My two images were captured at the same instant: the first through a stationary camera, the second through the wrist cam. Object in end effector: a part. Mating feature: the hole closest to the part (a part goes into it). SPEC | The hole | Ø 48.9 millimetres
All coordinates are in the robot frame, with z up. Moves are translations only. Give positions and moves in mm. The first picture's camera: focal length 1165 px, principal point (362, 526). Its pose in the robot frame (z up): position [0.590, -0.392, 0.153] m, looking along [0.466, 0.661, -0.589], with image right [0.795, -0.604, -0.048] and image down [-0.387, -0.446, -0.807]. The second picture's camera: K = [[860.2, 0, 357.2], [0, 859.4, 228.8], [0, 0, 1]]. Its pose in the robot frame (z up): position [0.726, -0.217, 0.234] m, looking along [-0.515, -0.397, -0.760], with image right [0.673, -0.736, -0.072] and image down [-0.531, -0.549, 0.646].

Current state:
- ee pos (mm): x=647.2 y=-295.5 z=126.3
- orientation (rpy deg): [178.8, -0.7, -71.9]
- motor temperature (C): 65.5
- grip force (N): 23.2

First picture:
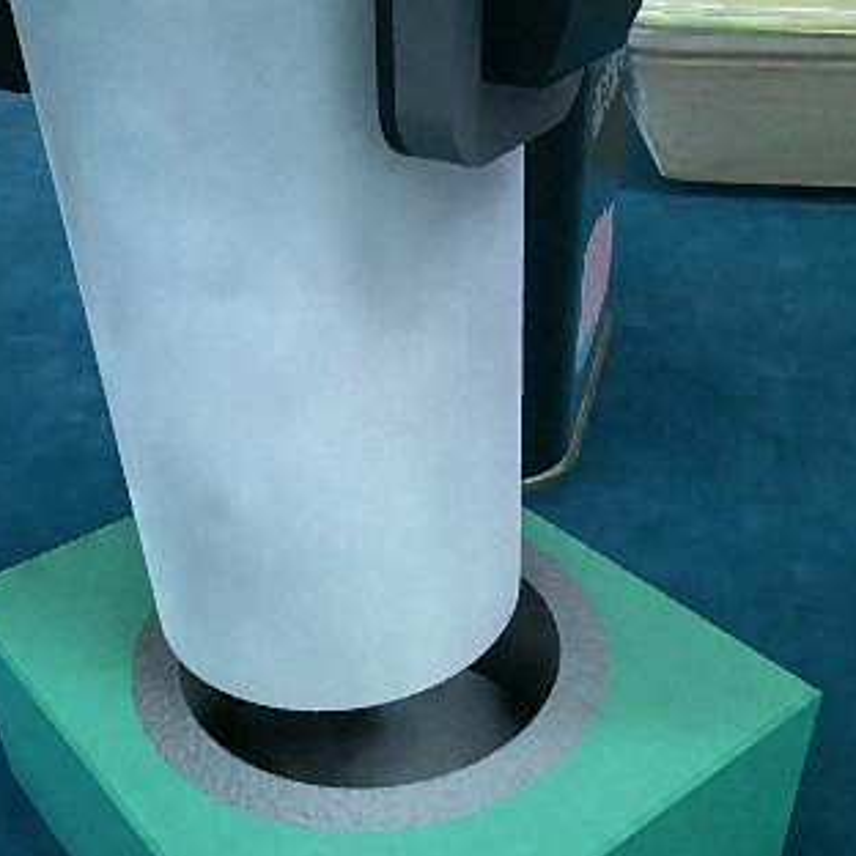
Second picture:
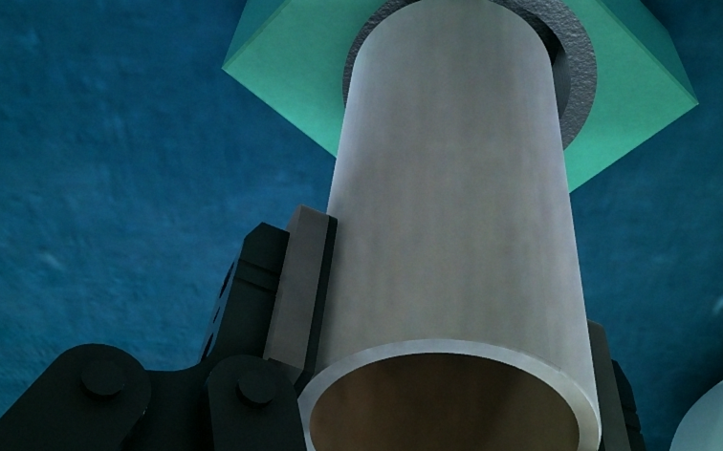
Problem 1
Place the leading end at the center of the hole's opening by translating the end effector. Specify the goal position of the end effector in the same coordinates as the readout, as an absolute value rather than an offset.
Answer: x=646.8 y=-302.0 z=119.9
